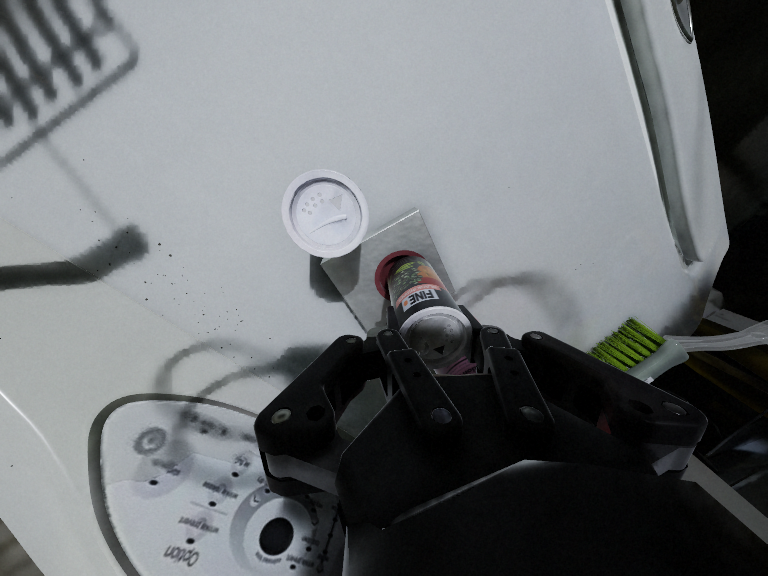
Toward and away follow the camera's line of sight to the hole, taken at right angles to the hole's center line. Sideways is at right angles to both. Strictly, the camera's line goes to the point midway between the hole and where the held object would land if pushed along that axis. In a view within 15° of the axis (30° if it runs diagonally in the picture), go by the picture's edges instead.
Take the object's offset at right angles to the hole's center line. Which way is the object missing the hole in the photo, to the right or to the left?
It's missing it to the right.
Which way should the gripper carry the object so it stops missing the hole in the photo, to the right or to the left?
It should carry it to the left.
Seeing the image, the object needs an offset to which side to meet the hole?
The left
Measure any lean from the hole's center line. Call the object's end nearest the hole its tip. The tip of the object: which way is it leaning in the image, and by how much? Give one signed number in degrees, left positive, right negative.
-2°
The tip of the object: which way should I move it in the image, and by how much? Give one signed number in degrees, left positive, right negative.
2°
